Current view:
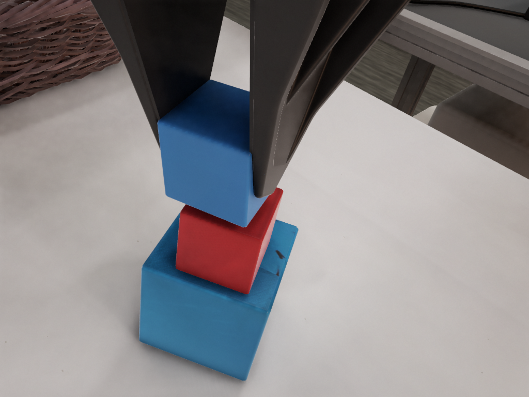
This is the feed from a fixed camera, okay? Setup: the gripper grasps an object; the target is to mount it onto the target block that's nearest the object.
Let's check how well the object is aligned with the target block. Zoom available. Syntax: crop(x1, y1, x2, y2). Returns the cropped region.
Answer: crop(130, 70, 350, 290)
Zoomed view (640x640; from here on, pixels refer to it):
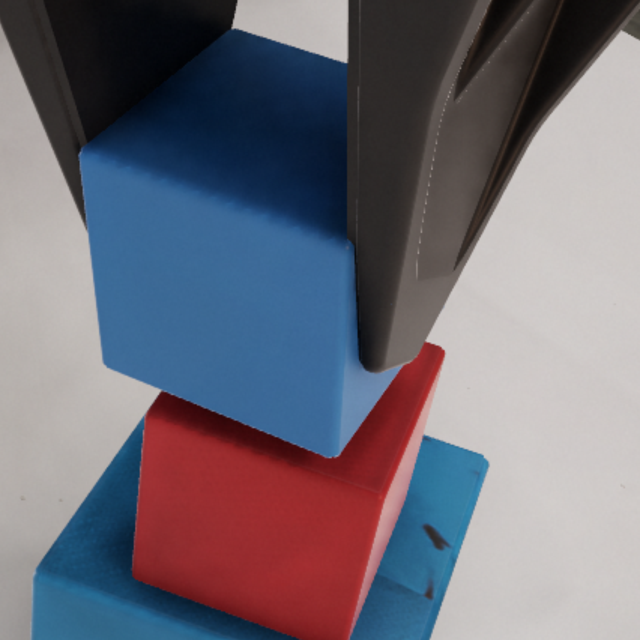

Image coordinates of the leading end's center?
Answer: (280, 337)

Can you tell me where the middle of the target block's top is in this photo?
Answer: (305, 377)

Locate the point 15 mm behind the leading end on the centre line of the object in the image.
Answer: (282, 233)

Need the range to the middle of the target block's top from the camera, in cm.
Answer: 15.2 cm

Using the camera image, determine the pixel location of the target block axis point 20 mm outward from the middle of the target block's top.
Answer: (333, 240)

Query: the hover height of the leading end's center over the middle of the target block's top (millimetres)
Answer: 6.0

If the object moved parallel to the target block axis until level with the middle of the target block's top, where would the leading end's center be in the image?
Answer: (272, 376)

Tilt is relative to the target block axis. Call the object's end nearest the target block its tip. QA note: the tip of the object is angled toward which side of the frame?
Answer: Right

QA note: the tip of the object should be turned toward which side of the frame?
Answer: Left

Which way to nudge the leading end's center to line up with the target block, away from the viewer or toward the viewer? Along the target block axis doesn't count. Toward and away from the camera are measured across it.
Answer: away

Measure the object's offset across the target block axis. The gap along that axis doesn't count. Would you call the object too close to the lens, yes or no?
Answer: Yes

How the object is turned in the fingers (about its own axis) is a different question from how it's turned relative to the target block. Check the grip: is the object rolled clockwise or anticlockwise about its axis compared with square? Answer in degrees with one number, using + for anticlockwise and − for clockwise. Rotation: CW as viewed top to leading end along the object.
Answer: +1

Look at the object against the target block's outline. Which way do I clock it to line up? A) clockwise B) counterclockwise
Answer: B

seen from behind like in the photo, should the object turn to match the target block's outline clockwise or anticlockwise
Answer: anticlockwise

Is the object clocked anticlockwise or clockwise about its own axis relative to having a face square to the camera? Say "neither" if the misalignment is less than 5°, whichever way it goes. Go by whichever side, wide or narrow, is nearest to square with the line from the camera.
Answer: clockwise

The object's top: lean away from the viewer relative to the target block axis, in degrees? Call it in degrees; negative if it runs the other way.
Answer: -4
